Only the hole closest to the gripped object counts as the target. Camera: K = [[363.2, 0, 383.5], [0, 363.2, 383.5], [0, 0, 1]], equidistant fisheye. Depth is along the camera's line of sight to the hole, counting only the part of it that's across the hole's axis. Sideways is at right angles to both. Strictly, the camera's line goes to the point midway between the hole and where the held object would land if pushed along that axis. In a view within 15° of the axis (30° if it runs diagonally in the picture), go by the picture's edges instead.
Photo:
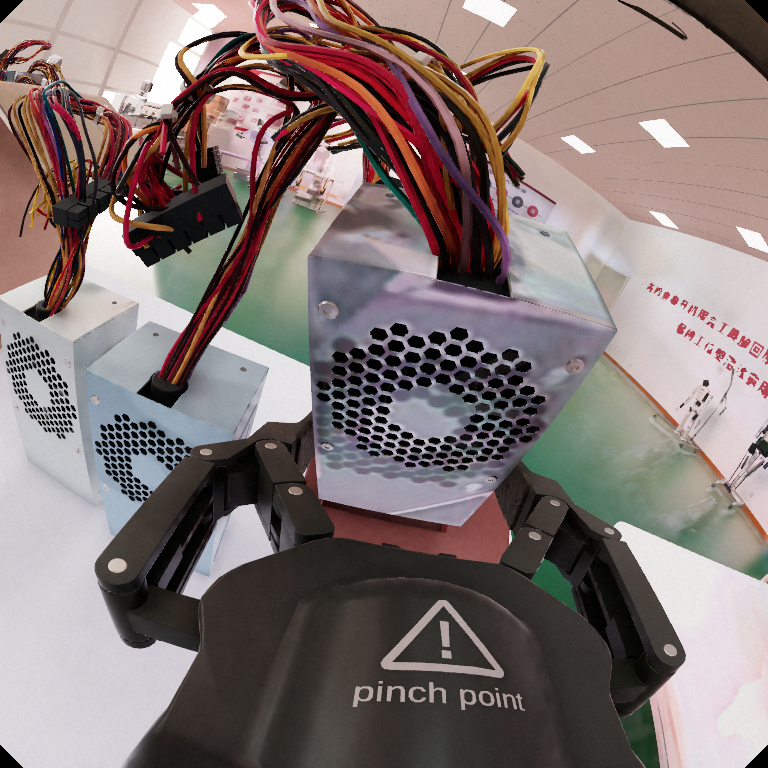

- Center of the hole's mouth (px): (393, 475)
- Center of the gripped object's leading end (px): (398, 466)
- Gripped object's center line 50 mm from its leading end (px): (414, 420)
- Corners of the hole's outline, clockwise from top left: (343, 420), (456, 447), (447, 533), (319, 504)
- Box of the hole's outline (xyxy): [319, 420, 456, 533]
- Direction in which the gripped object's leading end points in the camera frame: [-0.12, 0.64, 0.76]
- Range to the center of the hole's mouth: 24.9 cm
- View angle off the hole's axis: 23 degrees
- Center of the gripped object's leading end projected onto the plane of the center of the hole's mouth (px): (391, 481)
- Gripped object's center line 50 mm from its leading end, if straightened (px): (417, 428)

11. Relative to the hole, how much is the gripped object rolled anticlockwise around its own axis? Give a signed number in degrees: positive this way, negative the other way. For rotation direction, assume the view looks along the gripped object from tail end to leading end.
0

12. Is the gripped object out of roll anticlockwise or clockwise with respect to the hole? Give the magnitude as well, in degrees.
0 degrees

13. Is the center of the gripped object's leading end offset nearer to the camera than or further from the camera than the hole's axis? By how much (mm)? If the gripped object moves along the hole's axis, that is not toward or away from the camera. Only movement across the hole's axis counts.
Nearer, 4 mm

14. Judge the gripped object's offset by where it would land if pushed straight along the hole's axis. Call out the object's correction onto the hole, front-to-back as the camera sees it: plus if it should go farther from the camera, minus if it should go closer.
+4 mm

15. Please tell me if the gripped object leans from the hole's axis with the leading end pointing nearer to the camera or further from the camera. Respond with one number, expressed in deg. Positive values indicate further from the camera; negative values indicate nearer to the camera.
-4

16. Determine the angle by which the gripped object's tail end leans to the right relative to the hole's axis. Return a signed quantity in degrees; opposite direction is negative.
-4

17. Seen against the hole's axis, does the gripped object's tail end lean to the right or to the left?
Left

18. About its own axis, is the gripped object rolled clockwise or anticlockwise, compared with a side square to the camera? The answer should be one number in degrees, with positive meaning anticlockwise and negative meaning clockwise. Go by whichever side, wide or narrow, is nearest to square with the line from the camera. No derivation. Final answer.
8
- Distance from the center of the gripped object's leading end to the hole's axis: 4 mm
